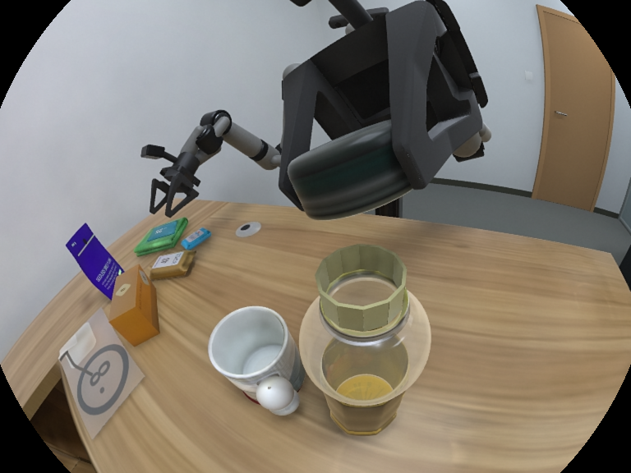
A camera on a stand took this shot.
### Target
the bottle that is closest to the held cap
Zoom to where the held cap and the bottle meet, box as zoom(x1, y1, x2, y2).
zoom(230, 130, 480, 380)
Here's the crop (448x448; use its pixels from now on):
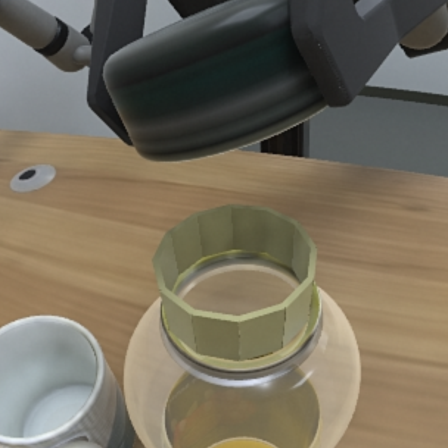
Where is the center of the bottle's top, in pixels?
[235, 254]
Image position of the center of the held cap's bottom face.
[242, 105]
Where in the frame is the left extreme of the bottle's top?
[153, 258]
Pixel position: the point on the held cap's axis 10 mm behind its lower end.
[221, 55]
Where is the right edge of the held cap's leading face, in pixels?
[348, 68]
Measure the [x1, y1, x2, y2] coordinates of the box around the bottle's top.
[153, 204, 317, 320]
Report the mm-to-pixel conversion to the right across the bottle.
4.6
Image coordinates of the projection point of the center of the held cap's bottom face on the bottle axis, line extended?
[224, 120]
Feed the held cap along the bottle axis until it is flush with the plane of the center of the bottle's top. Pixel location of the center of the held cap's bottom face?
[249, 236]
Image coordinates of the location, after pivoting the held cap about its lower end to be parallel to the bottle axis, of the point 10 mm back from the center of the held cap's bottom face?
[237, 53]
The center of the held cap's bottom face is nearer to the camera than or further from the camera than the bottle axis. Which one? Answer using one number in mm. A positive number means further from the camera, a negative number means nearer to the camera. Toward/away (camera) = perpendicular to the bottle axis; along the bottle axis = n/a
6
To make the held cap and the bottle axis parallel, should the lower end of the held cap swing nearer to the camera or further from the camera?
Further
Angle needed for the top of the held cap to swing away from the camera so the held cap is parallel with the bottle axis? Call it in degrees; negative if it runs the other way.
-8.5
